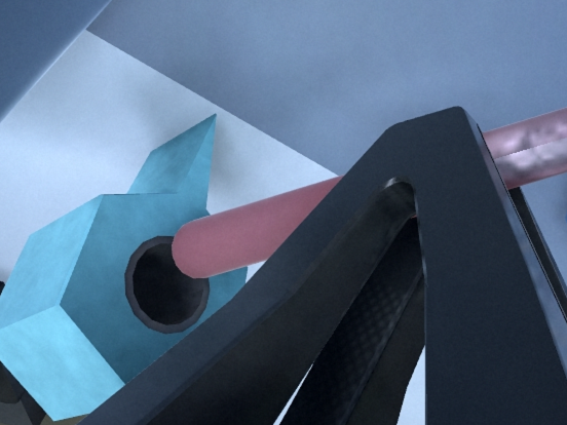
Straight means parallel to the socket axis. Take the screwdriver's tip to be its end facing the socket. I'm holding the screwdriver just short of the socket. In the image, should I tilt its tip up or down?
Down
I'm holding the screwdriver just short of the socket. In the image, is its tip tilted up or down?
Up
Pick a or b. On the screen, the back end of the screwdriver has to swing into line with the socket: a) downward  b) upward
b
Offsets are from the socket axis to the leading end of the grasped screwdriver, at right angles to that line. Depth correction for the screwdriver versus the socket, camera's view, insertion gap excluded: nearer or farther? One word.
nearer
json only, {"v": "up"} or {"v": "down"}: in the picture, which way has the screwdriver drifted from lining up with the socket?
{"v": "up"}
